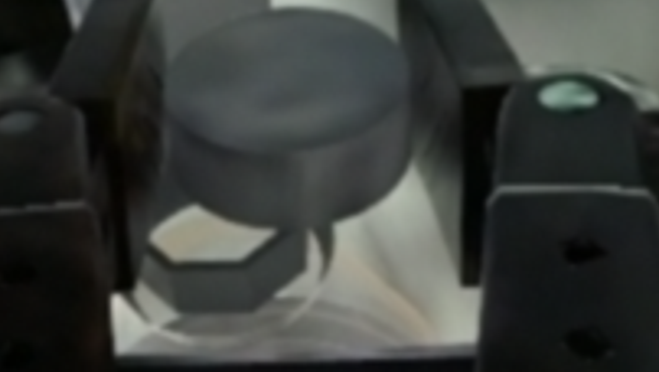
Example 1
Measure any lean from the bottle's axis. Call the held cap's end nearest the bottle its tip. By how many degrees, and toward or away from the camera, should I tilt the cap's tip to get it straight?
6 degrees, away from the camera.
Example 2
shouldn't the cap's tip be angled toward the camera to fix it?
no
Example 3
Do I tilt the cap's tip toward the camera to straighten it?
No.
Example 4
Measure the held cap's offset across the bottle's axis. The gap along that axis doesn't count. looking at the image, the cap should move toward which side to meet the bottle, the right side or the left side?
the left side
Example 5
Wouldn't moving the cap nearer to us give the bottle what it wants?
Yes
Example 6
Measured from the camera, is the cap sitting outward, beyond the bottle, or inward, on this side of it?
Outward
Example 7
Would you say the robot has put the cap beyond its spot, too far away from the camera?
Yes
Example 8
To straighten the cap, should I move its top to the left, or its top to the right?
Top to the left
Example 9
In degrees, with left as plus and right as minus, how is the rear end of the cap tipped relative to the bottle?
-2°
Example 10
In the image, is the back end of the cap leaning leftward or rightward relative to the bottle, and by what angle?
Rightward, 2°
